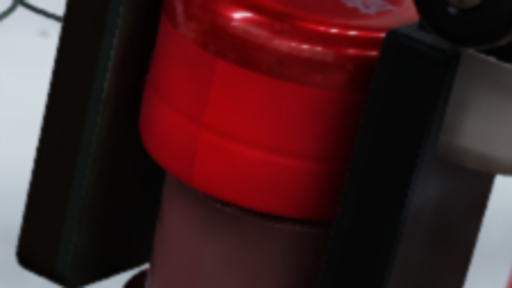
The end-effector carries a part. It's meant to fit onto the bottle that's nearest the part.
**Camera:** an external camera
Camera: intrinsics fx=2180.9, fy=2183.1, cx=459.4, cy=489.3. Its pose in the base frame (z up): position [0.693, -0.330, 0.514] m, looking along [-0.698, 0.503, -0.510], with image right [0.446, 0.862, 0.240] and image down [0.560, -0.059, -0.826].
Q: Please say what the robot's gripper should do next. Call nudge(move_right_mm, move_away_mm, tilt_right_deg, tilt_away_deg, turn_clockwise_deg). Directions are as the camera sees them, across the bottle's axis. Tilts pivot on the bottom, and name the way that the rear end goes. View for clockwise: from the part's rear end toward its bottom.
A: nudge(1.3, 1.2, 0, 0, 0)
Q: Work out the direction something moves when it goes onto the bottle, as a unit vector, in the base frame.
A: [0.00, 0.00, -1.00]
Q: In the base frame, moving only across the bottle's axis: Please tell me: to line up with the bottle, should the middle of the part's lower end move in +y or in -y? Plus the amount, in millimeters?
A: 1.7 mm +y
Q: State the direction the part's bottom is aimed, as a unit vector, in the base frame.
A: [0.00, 0.00, -1.00]
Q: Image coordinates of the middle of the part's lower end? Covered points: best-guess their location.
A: (274, 157)
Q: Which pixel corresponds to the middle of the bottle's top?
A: (284, 175)
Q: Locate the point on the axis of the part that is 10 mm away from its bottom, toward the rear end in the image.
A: (294, 66)
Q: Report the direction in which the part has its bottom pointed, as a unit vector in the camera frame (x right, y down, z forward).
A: [-0.24, 0.83, 0.51]
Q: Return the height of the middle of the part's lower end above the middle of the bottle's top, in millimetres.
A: 2.2
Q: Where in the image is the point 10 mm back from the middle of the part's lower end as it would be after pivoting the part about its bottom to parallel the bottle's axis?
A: (294, 66)
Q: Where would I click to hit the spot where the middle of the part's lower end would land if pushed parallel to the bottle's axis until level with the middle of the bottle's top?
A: (270, 176)
